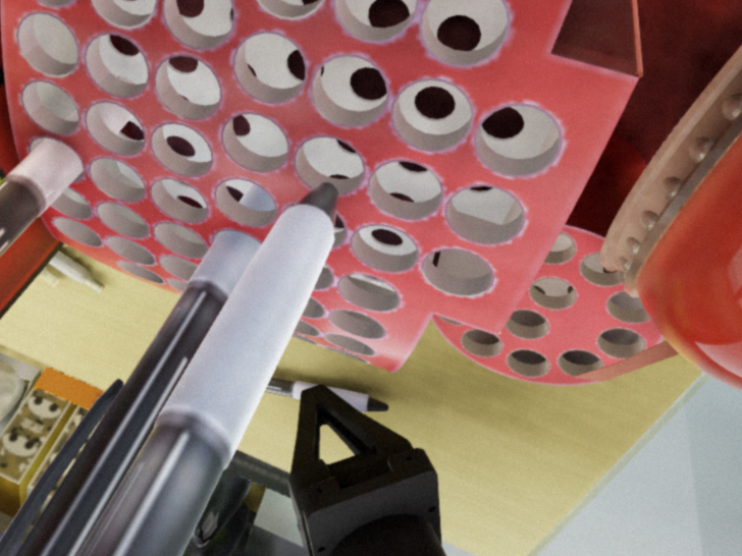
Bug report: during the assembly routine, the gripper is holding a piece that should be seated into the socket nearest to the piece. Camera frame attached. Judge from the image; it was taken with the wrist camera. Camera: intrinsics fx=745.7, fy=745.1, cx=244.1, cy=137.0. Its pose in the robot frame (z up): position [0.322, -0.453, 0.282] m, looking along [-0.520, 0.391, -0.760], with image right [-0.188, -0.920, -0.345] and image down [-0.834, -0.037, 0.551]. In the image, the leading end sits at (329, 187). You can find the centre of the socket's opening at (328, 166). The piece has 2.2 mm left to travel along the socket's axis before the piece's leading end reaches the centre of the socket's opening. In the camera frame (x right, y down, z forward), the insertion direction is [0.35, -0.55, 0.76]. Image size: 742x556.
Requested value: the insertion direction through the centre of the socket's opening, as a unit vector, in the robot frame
[0.00, 0.00, -1.00]

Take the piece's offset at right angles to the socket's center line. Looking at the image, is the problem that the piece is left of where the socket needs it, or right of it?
It's right of it.

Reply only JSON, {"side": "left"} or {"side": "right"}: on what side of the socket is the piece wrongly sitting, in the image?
{"side": "right"}
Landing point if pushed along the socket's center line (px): (332, 180)

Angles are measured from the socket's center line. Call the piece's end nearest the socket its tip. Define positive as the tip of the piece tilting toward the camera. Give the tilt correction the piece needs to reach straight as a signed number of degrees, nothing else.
2

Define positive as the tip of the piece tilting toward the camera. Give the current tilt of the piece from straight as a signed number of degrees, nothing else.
-2

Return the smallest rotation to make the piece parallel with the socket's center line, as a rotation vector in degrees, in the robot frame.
[2, -4, 0]

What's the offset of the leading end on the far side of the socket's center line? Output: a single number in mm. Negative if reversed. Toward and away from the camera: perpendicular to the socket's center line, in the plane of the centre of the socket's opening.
2.9

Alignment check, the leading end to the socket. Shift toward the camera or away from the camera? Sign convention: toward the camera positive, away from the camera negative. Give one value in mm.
2.9

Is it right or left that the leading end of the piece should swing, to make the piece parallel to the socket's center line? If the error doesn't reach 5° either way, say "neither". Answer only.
neither

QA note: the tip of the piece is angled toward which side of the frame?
Right
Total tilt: 4°
